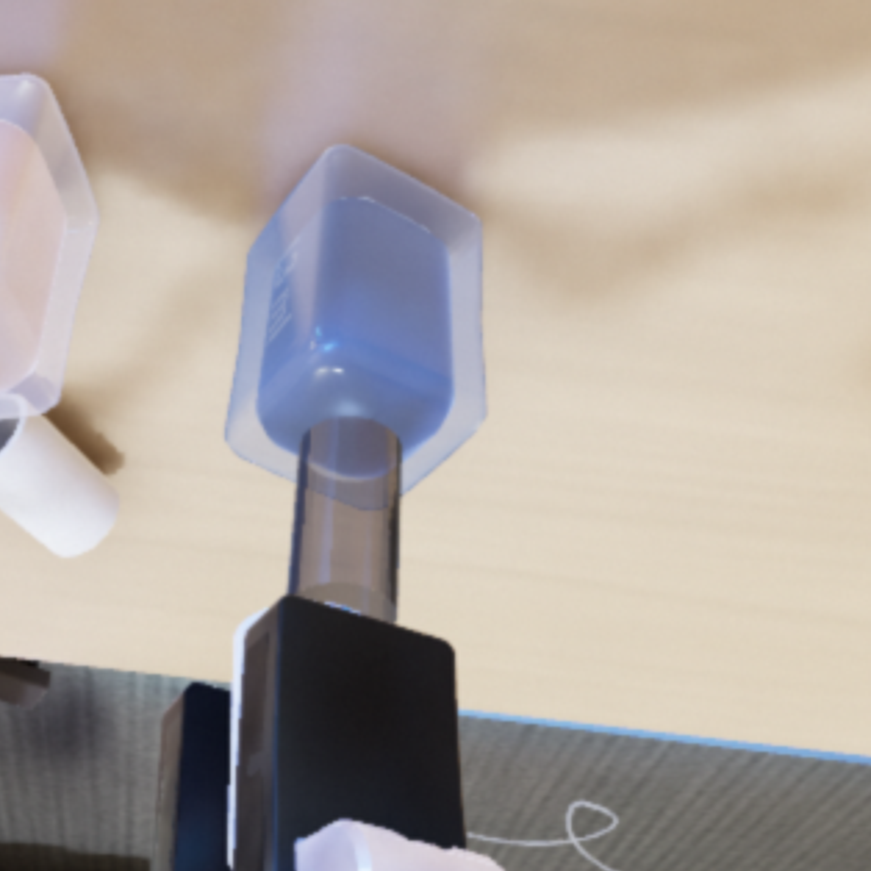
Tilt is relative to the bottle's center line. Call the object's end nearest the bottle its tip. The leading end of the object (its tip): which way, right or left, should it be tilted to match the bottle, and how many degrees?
Right, 3°
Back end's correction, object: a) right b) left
b
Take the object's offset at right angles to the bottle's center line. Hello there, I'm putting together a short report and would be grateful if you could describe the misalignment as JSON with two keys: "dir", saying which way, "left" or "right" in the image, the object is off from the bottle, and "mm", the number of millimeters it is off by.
{"dir": "left", "mm": 3.7}
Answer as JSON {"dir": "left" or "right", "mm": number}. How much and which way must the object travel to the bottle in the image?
{"dir": "right", "mm": 3.7}
